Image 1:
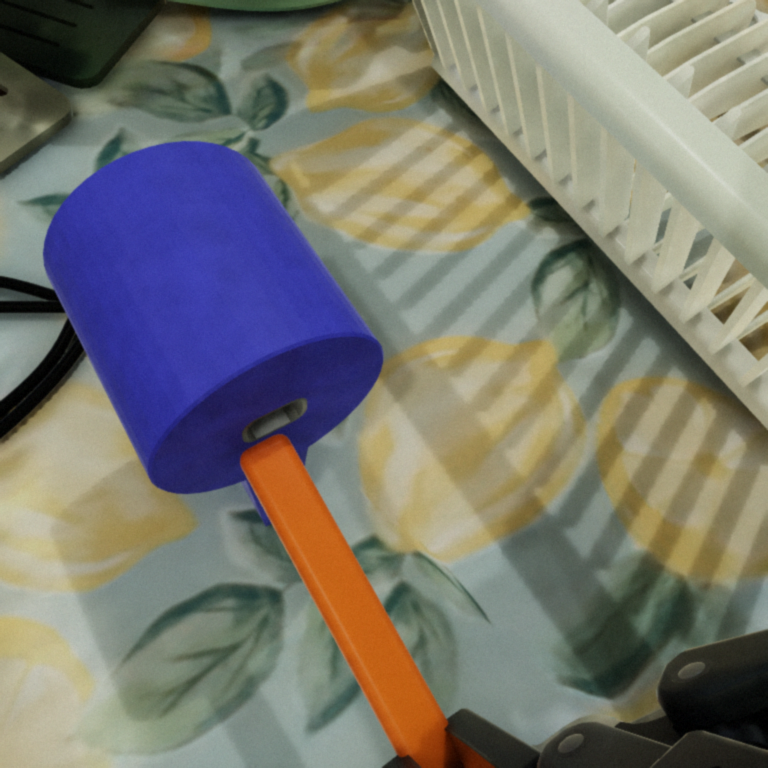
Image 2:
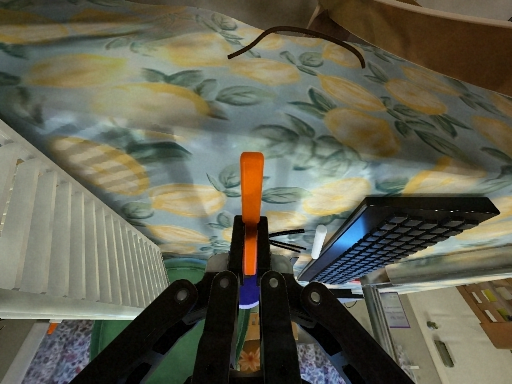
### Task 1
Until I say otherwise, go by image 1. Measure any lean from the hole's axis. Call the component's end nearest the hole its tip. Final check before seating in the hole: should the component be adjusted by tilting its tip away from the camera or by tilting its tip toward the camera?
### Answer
It should be adjusted by tilting its tip 9° away from the camera.

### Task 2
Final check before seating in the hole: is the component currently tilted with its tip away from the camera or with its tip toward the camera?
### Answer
It is tilted with its tip 9° toward the camera.

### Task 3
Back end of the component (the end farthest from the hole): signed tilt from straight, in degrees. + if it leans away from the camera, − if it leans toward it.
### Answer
9°

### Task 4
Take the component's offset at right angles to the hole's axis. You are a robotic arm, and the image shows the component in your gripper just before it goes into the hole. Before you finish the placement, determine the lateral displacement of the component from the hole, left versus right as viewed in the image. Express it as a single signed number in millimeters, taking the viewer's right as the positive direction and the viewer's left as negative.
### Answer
-5.1 mm
